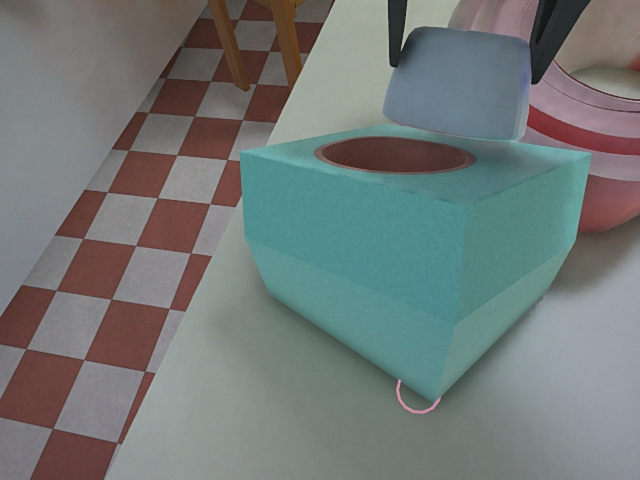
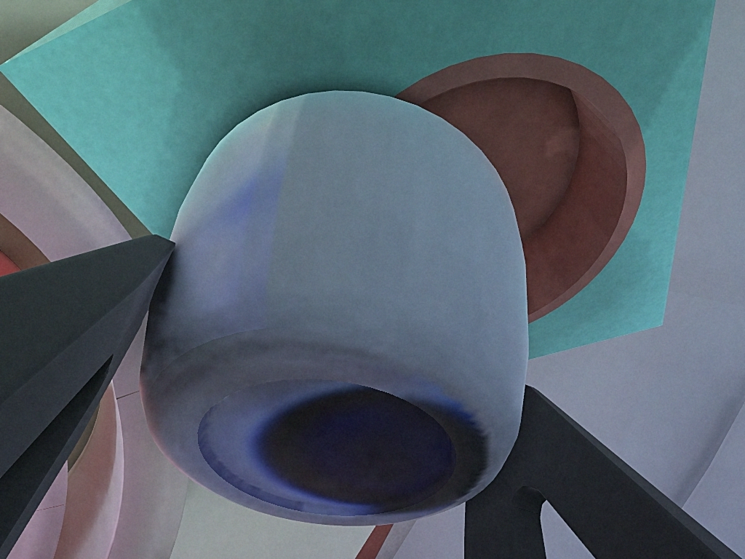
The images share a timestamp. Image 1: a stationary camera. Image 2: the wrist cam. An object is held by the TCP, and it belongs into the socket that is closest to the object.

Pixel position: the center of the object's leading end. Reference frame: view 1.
(449, 125)
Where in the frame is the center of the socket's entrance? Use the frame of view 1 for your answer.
(393, 152)
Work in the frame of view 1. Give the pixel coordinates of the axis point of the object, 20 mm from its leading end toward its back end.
(459, 79)
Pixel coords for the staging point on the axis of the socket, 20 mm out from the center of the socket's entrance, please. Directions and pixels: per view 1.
(395, 105)
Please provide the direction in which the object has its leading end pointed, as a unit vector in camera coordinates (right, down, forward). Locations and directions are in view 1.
[-0.12, 0.93, 0.36]
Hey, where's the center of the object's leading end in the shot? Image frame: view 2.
(345, 270)
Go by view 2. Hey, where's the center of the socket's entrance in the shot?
(467, 244)
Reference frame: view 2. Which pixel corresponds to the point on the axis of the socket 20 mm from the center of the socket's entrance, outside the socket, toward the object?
(491, 312)
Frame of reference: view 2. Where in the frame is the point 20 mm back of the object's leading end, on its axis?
(334, 351)
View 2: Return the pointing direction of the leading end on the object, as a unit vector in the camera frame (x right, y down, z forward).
[0.05, -0.67, 0.75]
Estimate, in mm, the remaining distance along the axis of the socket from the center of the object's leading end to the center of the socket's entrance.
10.3 mm
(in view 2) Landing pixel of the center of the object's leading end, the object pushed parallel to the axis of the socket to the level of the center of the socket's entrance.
(344, 237)
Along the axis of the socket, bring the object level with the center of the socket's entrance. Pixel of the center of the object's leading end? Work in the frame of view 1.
(447, 148)
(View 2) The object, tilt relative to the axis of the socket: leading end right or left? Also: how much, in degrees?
right, 6 deg
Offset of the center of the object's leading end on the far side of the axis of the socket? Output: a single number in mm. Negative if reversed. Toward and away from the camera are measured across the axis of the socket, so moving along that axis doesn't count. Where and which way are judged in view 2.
-9.1
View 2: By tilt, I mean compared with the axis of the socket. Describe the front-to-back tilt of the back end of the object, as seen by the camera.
Leaning toward the camera
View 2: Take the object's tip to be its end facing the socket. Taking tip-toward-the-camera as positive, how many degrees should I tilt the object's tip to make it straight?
4 degrees
